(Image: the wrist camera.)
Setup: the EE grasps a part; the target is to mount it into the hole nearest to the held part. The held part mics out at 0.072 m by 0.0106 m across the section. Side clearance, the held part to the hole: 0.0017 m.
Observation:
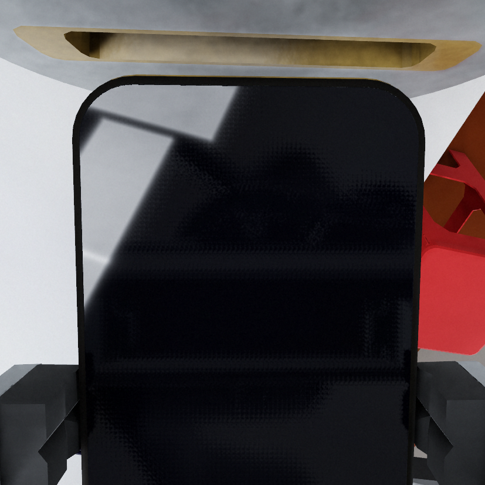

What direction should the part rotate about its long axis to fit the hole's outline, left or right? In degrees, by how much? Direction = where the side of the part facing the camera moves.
Right, 1°
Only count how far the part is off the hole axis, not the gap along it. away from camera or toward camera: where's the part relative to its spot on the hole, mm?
toward camera, 2 mm
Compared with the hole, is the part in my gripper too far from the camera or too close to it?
It's too close to the camera.
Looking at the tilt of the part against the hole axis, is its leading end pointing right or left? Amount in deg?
0°
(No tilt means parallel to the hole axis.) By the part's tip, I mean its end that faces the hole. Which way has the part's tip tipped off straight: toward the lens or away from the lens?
Toward the lens, by 3°.
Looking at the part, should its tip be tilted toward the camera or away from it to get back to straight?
away
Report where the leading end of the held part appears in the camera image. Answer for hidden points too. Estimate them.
(251, 79)
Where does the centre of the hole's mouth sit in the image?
(254, 51)
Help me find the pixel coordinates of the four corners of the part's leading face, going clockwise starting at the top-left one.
(102, 70), (396, 75), (380, 87), (120, 83)
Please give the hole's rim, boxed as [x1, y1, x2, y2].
[55, 30, 443, 68]
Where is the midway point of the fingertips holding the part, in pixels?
(250, 389)
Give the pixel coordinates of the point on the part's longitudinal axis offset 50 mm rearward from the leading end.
(250, 313)
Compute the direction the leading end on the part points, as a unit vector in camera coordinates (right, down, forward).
[0.01, -1.00, -0.07]
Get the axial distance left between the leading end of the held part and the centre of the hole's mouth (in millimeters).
6 mm
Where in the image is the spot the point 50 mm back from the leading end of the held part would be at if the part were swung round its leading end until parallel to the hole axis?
(248, 317)
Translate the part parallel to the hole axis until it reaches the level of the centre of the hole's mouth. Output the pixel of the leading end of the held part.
(251, 48)
